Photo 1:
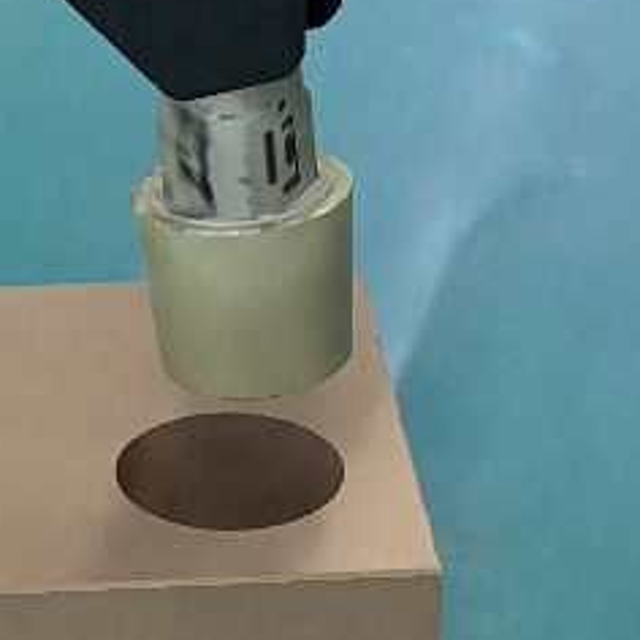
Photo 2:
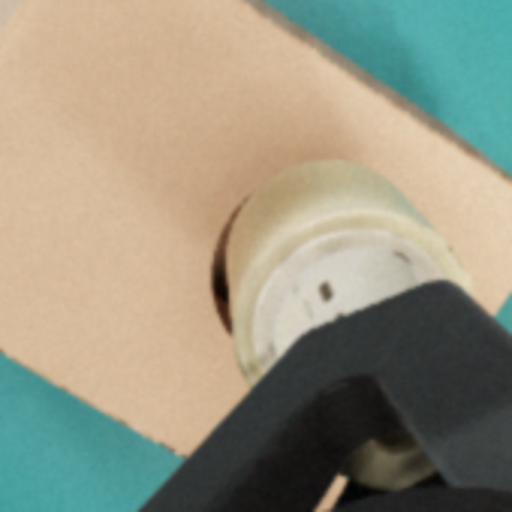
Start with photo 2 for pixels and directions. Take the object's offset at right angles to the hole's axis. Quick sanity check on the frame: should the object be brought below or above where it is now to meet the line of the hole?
Below

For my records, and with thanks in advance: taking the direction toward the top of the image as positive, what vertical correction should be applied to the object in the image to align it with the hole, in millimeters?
-5.6 mm

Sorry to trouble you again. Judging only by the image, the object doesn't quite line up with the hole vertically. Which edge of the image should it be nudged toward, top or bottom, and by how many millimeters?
Bottom, 5.6 mm

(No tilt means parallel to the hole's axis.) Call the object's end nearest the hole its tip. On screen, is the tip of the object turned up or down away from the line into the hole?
up

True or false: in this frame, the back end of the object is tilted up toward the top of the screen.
False

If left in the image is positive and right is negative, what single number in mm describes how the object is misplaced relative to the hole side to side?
+2.1 mm

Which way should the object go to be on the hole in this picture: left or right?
right

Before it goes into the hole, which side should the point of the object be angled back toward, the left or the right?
It should be angled back toward the left.

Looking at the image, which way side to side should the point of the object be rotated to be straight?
Left
